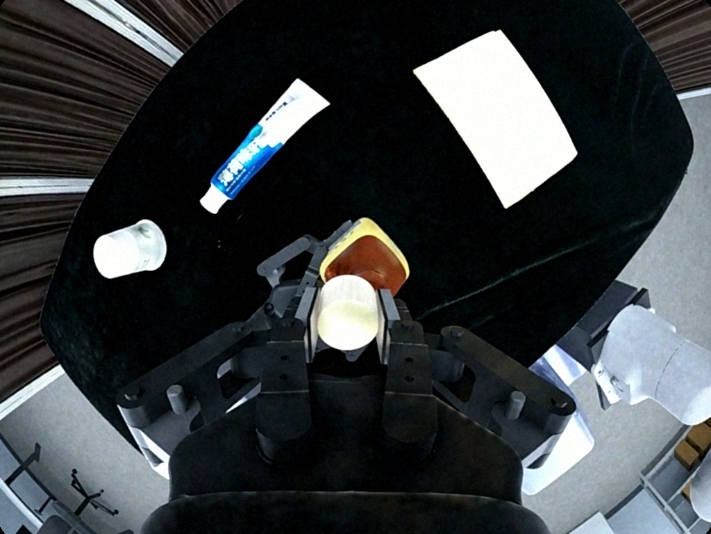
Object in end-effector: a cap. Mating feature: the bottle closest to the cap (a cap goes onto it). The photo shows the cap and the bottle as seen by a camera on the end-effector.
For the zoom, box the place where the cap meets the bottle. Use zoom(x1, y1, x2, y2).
zoom(270, 200, 420, 350)
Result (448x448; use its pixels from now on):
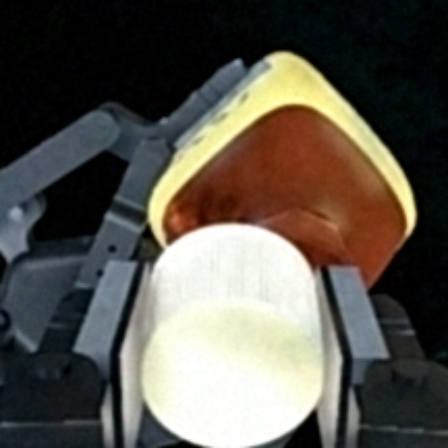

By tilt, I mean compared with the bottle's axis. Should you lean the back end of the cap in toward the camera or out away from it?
toward

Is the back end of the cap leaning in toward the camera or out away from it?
away

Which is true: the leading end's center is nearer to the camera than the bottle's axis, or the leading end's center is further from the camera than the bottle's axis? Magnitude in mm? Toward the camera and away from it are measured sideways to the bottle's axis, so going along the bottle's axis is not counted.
3.5 mm nearer

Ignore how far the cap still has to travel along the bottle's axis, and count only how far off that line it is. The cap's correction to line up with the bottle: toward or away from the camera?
Away

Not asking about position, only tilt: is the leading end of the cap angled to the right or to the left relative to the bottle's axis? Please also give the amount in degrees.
0 degrees
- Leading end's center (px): (234, 297)
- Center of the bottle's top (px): (298, 294)
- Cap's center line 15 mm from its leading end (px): (233, 344)
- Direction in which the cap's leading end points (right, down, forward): [-0.01, -0.43, 0.90]
